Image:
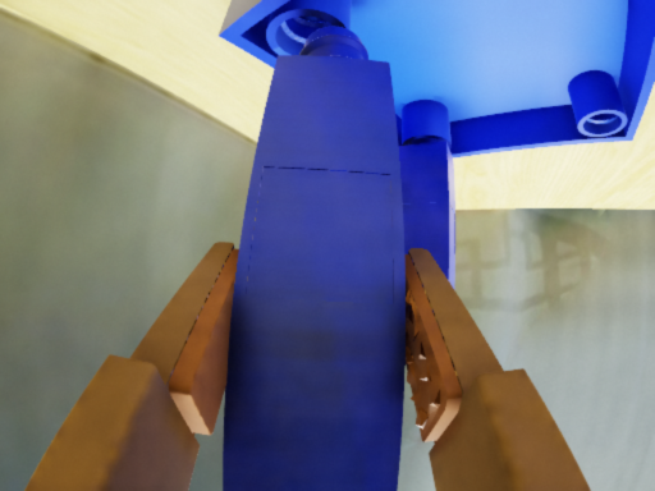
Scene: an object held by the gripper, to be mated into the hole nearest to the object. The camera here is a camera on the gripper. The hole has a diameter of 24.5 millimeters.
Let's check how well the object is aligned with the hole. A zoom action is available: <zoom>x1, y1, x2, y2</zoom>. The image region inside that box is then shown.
<zoom>180, 0, 510, 330</zoom>
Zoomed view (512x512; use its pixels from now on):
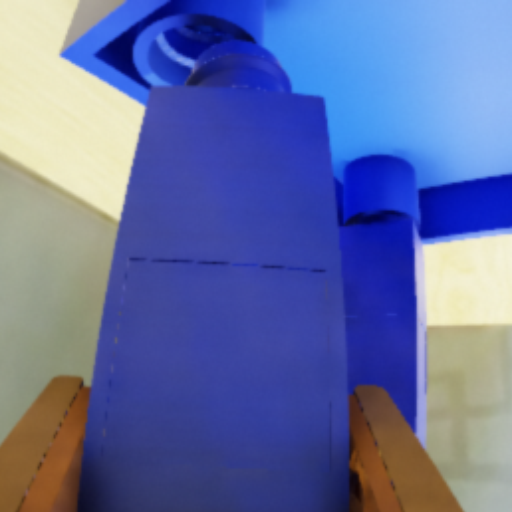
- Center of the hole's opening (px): (197, 60)
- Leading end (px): (237, 75)
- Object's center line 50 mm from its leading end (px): (226, 253)
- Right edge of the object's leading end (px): (282, 81)
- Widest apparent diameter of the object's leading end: 91 px
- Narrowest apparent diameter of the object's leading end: 69 px
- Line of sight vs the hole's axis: 46.0°
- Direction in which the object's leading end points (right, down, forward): [0.05, -0.94, 0.33]
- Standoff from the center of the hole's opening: 9.7 mm
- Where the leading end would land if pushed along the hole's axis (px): (239, 47)
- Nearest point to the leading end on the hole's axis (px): (193, 88)
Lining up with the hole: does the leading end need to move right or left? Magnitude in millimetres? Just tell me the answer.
Left, 9.7 mm
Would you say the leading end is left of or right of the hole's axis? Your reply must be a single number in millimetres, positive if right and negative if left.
9.7
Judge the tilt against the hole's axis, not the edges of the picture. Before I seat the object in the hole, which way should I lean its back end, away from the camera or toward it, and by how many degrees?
Away from the camera, by 12.2 degrees.
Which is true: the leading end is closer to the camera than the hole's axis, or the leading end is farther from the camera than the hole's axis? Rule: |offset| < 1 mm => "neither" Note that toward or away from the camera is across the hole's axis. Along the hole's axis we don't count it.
Closer
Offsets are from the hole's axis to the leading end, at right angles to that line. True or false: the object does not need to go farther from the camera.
False
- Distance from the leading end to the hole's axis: 11.5 mm
